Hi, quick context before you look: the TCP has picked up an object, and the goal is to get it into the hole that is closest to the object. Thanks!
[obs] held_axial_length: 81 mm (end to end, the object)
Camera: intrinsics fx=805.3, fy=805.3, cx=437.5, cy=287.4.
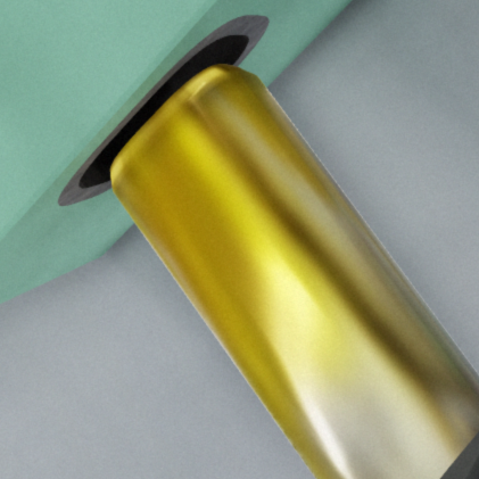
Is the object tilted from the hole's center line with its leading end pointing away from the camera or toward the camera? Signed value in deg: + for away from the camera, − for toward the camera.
12
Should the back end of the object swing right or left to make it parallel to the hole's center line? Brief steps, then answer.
Leading end at (173, 119)
30 mm back along its center line: (329, 334)
If it were straight, that would be at (353, 318)
The difference has a component of 27.8 px left
At about 8.98 px/mm, that's 27.8 / 8.98 = 3.1 mm
Its back end leans asin(3.1 / 30) = 6° that way, so its leading end points right
Final answer: right
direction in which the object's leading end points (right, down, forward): [-0.59, -0.80, 0.10]
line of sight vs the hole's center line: 76 deg
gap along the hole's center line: 1.1 mm
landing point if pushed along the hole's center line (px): (166, 111)
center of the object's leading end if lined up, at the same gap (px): (171, 120)
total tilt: 13 deg
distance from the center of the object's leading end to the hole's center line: 0.4 mm
